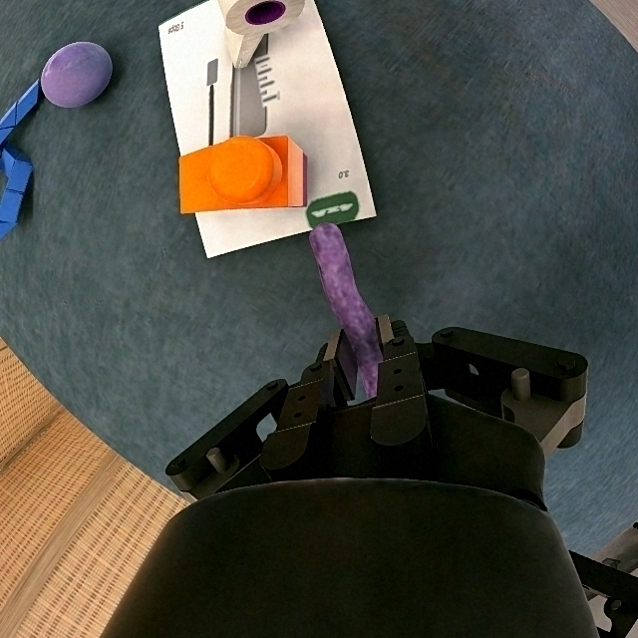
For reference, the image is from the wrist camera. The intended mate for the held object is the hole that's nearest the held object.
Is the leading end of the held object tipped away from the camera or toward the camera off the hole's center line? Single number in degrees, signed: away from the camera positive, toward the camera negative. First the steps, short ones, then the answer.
If it were straight, the held object would be seen about 91° from end-on
It's seen about 91° from end-on
Its back end leans 91 - 91 = 0°
=> 0
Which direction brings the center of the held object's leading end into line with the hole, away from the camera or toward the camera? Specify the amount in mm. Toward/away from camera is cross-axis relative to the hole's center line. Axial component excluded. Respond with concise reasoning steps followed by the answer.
Leading end at (321, 223), hole at (265, 13)
Gap along the axis ≈ 114.9 mm
Pushed straight in, it lands at (252, 22)
Its miss has a component of 4.9 px away from the camera
Scale that way ≈ 1.08 px/mm
Offset = 4.9 / 1.08 = 4.5 mm
=> 4.5 mm toward
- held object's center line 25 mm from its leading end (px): (337, 274)
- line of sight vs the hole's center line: 51 deg
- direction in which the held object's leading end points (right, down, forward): [-0.30, -0.90, -0.31]
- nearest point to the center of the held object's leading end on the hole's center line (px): (338, 218)
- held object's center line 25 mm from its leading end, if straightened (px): (337, 274)
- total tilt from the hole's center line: 1 deg
